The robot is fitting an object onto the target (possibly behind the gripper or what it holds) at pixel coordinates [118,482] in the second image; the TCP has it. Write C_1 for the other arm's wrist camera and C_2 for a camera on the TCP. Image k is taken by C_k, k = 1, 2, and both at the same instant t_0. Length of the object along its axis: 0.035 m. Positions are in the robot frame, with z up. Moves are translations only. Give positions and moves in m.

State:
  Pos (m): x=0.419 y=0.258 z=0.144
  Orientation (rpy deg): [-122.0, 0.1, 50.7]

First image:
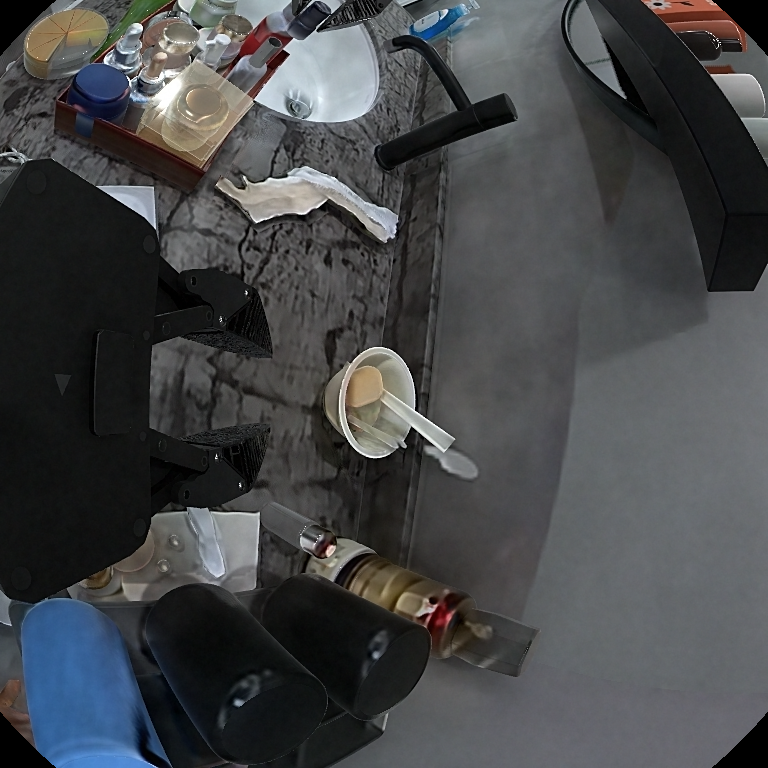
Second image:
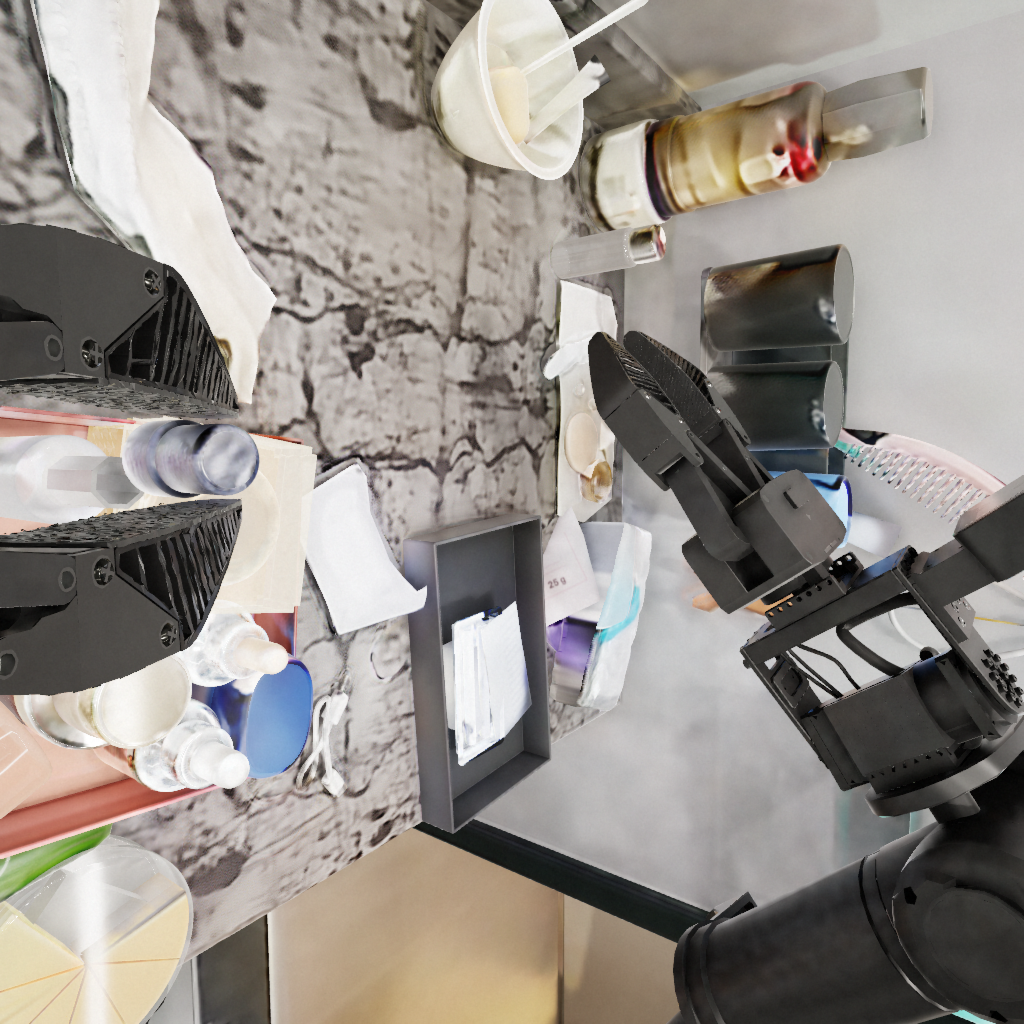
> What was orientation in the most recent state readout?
[-122.0, 0.1, 50.7]

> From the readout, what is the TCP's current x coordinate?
0.419 m

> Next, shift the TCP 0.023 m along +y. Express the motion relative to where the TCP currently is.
x=0.000 y=0.023 z=0.000
